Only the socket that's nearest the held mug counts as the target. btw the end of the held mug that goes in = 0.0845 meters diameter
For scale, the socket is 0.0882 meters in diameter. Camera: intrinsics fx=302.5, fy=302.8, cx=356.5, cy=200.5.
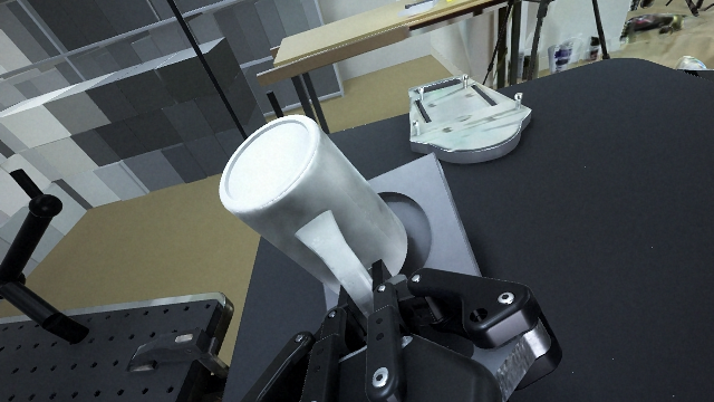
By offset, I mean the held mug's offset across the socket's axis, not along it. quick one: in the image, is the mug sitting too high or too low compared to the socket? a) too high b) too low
b
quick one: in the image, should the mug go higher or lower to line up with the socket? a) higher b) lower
a
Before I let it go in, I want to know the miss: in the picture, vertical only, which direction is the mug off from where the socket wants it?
Down
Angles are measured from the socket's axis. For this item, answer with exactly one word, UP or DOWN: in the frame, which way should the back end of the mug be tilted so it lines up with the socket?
DOWN
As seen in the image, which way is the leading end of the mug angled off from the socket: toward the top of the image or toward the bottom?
bottom
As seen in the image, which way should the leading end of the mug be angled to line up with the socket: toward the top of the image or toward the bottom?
top
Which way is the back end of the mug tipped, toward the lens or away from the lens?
Away from the lens
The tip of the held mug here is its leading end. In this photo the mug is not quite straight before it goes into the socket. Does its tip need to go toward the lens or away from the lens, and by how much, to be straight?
Away from the lens, 5.6°
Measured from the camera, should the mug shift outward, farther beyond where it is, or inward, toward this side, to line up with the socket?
Inward
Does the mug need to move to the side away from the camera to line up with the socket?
No
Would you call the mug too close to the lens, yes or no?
No
